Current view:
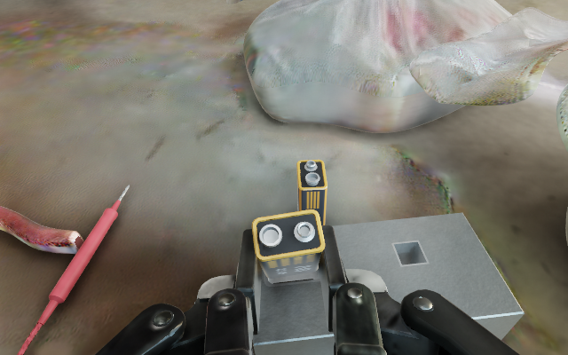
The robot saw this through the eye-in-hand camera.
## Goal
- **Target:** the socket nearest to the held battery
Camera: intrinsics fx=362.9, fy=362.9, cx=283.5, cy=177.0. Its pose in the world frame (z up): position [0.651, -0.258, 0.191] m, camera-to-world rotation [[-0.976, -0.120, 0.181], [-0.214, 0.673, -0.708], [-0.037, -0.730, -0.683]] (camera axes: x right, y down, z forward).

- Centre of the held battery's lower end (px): (290, 257)

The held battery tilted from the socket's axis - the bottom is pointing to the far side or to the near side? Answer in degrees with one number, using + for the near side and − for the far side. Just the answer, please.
-23
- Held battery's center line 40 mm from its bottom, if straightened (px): (287, 201)
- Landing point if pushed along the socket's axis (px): (290, 266)

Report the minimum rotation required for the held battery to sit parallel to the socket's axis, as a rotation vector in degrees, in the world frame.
[23, 5, 0]
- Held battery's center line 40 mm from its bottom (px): (288, 237)

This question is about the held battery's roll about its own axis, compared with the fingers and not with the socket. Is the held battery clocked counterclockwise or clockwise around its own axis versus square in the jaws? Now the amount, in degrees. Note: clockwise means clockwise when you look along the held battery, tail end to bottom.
Counterclockwise, 7 deg
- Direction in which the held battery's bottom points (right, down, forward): [0.04, 0.40, 0.92]

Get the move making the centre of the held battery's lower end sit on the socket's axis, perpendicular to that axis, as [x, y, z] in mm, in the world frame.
[-1.7, -0.5, 0.0]
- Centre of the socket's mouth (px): (294, 265)

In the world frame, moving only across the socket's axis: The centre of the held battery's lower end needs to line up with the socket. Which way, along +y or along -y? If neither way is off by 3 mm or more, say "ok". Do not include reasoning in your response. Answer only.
ok
